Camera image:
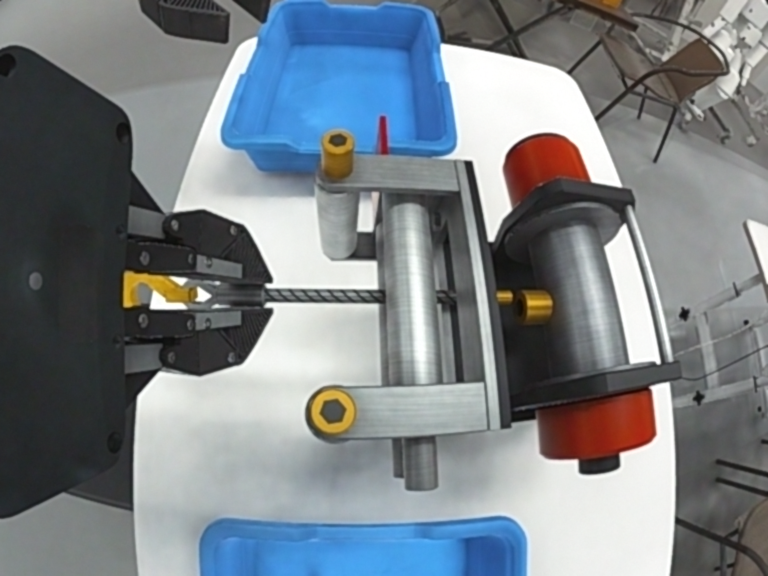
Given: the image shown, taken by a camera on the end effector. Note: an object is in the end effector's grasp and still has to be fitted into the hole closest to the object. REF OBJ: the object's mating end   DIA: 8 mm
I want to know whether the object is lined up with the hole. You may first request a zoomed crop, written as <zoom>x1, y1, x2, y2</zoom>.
<zoom>460, 250, 560, 350</zoom>
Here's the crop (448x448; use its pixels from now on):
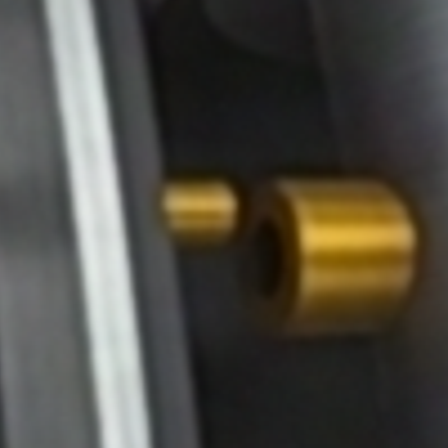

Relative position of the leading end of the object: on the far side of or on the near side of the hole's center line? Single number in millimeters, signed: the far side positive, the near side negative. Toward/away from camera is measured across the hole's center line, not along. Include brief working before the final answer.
Leading end at (225, 213), hole at (268, 258)
Gap along the axis ≈ 4.2 mm
Pushed straight in, it lands at (253, 213)
Its miss has a component of 14.1 px to the far side
Scale that way ≈ 3.3 px/mm
Offset = 14.1 / 3.3 = 4.3 mm
Answer: +4.3

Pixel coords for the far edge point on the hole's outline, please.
(252, 258)

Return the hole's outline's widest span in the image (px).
72

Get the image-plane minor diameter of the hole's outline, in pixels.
31

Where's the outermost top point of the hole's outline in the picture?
(268, 222)

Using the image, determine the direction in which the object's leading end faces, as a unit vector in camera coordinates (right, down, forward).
[0.99, 0.01, 0.10]
